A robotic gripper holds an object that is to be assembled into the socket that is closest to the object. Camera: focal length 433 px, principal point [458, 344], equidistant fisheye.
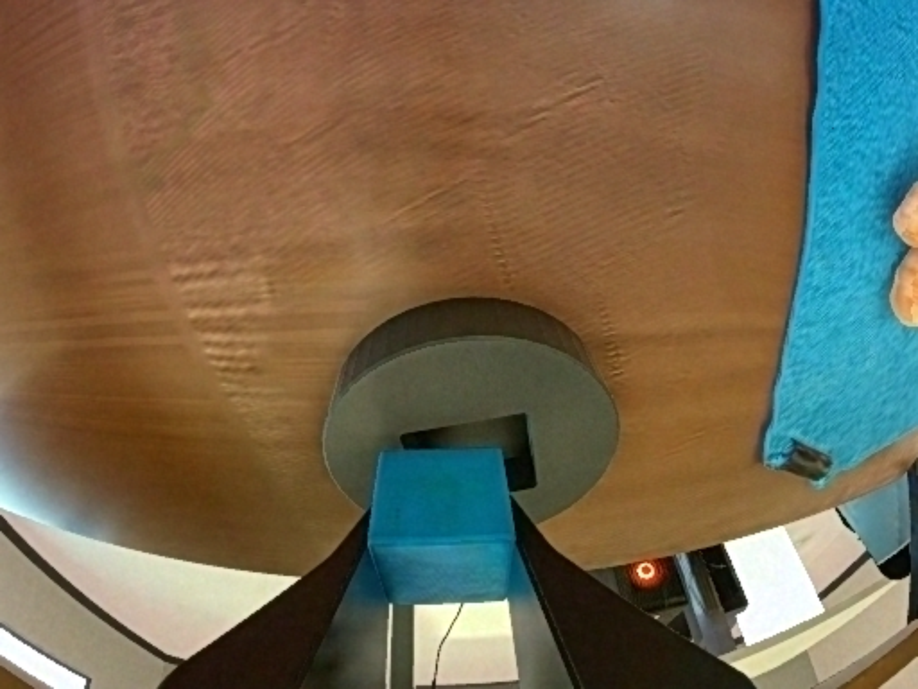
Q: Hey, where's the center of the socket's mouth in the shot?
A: [473, 464]

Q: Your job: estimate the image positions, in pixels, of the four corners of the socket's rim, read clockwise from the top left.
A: [397, 434], [528, 411], [537, 487], [428, 504]

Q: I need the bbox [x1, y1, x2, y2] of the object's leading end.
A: [379, 443, 501, 519]

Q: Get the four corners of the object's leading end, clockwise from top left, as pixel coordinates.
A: [379, 447], [501, 443], [497, 516], [393, 519]

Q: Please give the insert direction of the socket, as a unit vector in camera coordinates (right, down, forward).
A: [-0.04, -0.56, 0.83]

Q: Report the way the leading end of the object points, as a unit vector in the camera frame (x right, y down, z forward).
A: [-0.04, -0.48, 0.88]

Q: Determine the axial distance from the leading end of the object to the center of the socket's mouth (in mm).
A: 9.0

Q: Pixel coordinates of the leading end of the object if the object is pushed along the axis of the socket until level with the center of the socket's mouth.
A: [442, 460]

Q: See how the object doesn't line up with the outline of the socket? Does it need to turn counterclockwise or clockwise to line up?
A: counterclockwise

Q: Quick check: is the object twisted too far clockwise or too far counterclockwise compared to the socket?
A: clockwise

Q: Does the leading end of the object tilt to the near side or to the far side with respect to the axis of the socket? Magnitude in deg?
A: 5° to the far side

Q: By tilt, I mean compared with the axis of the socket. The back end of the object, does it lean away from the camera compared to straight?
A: No

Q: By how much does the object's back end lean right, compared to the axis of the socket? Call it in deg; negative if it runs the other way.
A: 0

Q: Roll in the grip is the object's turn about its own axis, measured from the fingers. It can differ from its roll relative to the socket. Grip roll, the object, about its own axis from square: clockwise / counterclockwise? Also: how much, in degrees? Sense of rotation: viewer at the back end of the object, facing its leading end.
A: 1° clockwise
